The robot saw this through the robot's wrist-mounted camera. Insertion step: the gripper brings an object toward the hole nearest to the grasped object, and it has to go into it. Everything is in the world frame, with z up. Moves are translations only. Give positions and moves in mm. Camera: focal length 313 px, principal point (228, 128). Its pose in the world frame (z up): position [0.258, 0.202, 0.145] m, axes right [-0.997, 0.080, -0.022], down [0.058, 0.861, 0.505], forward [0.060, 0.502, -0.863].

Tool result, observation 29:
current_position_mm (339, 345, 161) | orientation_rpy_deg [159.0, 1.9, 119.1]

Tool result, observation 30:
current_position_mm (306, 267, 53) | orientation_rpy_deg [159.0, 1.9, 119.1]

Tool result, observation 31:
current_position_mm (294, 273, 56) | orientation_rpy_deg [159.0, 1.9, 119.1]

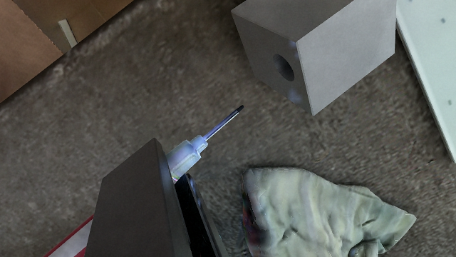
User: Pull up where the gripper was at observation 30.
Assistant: (306, 267, 53)
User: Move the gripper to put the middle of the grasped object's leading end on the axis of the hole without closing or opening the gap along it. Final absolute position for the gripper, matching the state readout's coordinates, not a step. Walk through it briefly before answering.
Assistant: Now at (294, 273, 56)
Move by (2, -1, -3)
x: 294 + 2 = 296
y: 273 - 1 = 272
z: 56 - 3 = 53
Answer: (296, 272, 53)
